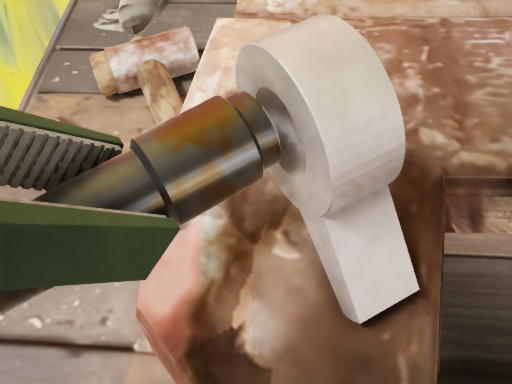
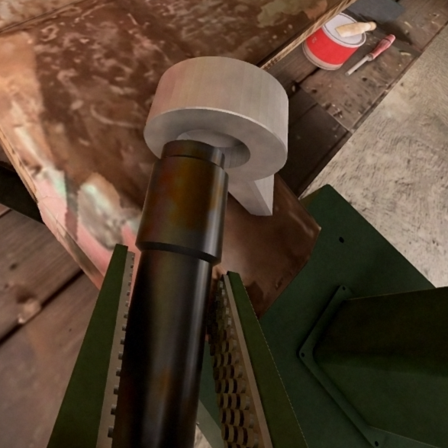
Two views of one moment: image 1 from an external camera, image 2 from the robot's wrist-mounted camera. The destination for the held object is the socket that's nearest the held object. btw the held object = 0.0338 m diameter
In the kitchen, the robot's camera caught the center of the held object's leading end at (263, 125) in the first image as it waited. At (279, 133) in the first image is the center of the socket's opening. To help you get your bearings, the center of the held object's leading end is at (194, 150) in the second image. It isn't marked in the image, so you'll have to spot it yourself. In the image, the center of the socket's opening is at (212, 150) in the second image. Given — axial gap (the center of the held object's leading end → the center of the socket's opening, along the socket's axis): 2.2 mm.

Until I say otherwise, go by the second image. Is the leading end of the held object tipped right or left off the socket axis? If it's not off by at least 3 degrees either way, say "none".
none
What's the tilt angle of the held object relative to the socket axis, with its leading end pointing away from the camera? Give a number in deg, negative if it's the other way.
-3
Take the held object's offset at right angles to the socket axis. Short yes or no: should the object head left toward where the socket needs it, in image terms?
No
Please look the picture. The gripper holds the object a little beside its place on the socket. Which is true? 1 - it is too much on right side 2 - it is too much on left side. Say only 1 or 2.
2
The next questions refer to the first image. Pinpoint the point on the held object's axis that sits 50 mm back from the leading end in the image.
(139, 191)
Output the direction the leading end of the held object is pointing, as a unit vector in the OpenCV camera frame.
[0.84, -0.48, 0.26]
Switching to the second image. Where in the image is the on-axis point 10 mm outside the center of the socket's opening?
(208, 170)
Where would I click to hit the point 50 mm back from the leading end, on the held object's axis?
(174, 270)
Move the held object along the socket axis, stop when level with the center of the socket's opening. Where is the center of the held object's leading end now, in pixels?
(194, 146)
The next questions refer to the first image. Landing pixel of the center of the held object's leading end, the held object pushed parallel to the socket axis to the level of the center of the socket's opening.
(268, 122)
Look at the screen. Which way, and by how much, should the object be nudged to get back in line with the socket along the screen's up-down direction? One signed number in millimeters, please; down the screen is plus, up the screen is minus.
+5 mm
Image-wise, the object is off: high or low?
High
